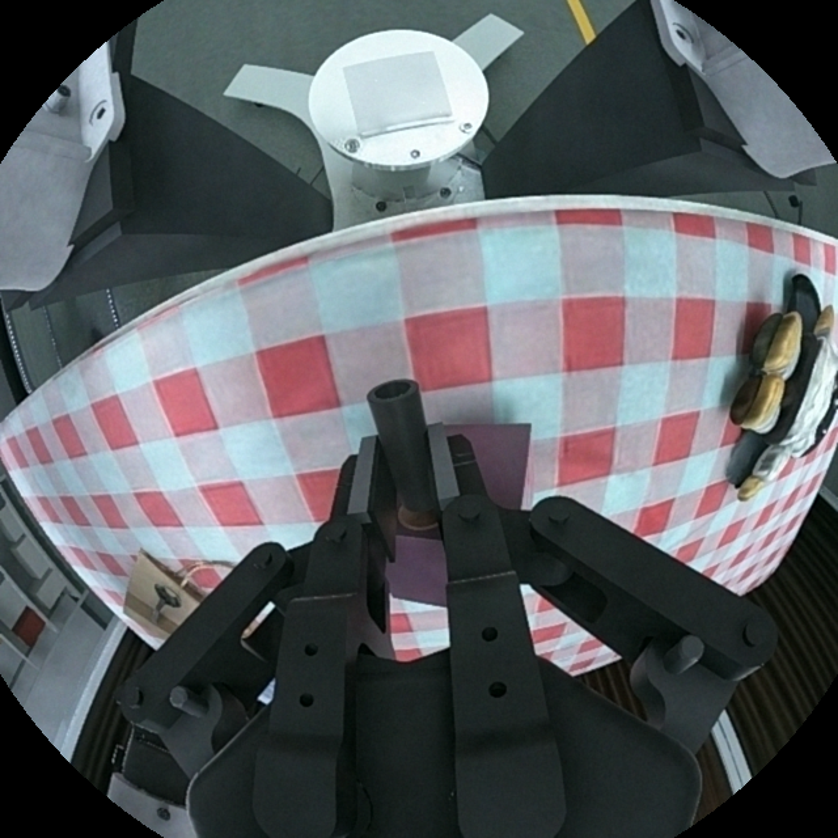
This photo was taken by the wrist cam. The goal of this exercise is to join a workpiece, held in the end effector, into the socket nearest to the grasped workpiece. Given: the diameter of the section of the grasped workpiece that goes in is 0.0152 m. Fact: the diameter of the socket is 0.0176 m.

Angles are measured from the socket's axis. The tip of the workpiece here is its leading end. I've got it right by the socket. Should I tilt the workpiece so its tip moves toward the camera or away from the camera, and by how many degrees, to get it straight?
Tip toward the camera, 2.6°
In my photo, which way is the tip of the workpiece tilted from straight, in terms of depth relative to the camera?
Away from the camera
